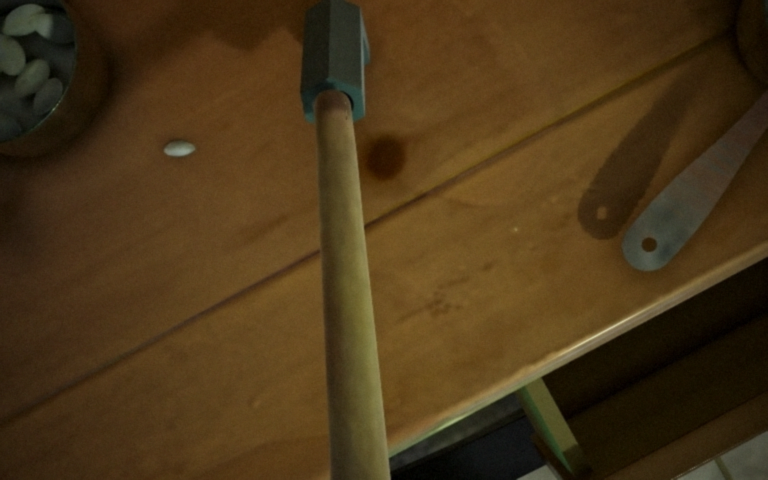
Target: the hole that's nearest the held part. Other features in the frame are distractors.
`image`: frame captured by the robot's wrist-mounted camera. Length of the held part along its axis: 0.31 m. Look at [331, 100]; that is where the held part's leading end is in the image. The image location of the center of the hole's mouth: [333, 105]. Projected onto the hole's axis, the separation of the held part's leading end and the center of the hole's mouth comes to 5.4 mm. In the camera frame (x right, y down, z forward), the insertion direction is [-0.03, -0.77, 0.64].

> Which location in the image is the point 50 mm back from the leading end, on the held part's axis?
[340, 212]

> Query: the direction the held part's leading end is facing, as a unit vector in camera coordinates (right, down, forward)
[-0.10, -0.73, 0.67]

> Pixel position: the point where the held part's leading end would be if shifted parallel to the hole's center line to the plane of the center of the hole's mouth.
[331, 89]

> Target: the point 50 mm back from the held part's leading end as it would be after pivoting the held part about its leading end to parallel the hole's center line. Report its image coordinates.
[329, 218]

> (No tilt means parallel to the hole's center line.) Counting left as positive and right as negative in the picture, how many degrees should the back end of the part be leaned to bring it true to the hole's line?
3.4°

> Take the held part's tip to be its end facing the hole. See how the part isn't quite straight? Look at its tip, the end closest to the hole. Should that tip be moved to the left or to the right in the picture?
Right

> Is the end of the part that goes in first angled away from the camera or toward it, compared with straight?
away

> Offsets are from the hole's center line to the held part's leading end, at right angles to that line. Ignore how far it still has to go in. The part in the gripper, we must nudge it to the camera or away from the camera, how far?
Away from the camera, 6.6 mm.
